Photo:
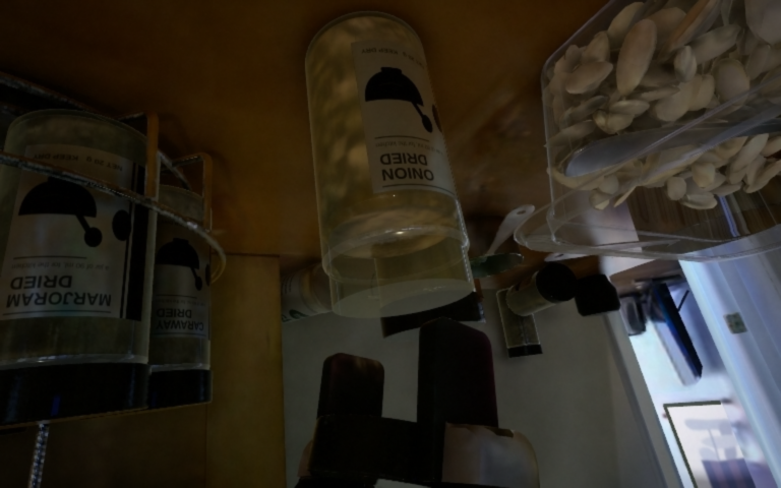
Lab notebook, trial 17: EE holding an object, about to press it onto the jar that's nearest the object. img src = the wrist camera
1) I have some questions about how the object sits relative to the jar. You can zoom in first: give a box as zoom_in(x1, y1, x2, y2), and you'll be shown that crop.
zoom_in(280, 178, 590, 488)
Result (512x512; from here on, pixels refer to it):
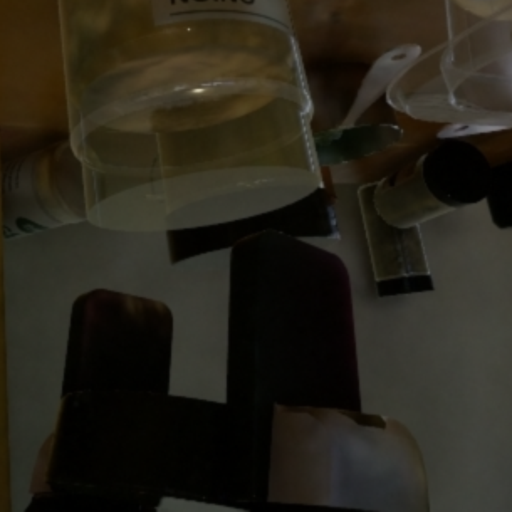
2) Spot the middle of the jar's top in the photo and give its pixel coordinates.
[204, 204]
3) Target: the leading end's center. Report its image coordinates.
[189, 421]
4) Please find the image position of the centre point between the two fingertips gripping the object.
[199, 267]
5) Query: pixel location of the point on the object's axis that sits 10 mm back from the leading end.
[181, 488]
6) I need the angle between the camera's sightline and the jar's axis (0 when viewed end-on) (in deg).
78
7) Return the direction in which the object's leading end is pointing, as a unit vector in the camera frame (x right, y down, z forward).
[0.14, -0.82, 0.55]
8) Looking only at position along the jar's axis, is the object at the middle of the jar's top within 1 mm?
No
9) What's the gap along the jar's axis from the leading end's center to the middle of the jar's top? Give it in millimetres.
33 mm
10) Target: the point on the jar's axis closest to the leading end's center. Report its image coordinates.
[238, 423]
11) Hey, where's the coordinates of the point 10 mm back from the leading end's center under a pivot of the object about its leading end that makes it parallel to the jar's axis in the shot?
[198, 487]
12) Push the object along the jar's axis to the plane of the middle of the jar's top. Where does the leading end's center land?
[164, 227]
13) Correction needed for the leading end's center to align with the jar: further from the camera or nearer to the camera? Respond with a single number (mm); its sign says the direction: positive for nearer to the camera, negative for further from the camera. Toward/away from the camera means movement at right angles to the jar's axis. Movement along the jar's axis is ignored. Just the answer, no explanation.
15
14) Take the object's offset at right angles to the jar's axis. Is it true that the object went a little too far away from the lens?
Yes
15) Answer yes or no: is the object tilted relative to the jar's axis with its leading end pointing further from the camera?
Yes
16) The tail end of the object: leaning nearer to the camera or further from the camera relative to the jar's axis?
Nearer
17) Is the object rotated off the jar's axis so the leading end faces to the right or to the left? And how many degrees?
16 degrees right
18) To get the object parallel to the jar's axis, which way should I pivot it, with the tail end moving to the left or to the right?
Right
